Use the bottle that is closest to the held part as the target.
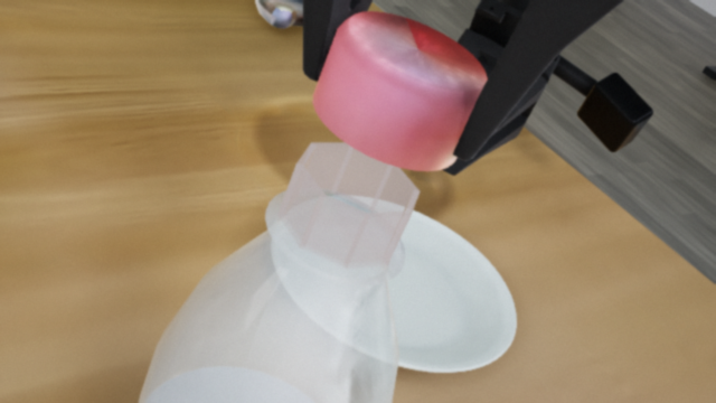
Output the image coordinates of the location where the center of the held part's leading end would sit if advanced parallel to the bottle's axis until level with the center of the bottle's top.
[366, 169]

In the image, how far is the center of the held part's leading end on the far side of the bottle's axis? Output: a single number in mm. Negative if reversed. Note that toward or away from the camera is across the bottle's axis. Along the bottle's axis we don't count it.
5

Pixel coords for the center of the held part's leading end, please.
[386, 122]

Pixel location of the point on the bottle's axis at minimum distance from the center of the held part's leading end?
[378, 130]

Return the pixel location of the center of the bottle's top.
[359, 177]

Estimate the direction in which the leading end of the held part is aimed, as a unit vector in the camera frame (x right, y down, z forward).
[-0.35, 0.78, 0.52]

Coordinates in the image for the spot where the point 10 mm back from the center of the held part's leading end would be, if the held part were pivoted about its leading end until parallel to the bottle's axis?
[404, 80]

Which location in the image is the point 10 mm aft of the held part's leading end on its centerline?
[405, 80]

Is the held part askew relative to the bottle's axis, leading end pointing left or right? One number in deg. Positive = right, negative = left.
-1

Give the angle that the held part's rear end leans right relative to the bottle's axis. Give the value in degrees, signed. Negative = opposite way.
1

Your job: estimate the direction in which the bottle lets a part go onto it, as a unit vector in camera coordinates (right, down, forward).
[-0.34, 0.78, 0.52]

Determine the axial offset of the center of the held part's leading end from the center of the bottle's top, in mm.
12

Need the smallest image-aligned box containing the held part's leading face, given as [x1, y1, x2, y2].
[312, 79, 457, 171]

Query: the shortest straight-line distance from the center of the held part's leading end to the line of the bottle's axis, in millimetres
5
